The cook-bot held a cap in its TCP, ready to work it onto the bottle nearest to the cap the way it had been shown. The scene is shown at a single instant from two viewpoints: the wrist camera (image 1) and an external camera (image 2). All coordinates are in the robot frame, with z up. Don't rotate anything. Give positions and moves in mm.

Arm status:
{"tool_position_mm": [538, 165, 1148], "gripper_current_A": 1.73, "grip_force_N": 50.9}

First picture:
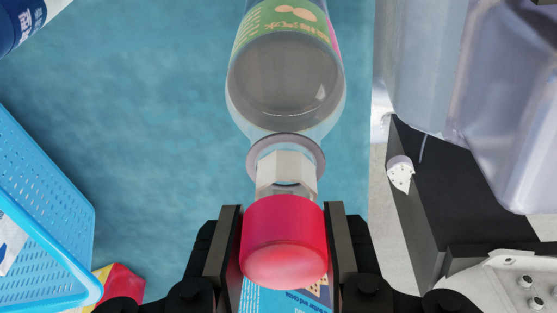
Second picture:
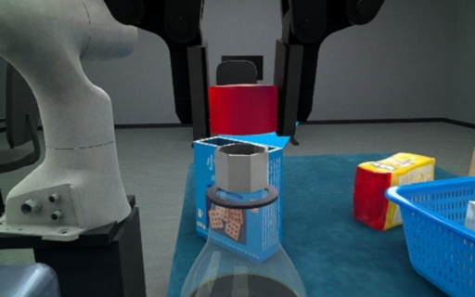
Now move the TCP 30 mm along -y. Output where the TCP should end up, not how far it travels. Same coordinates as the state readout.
[538, 135, 1148]
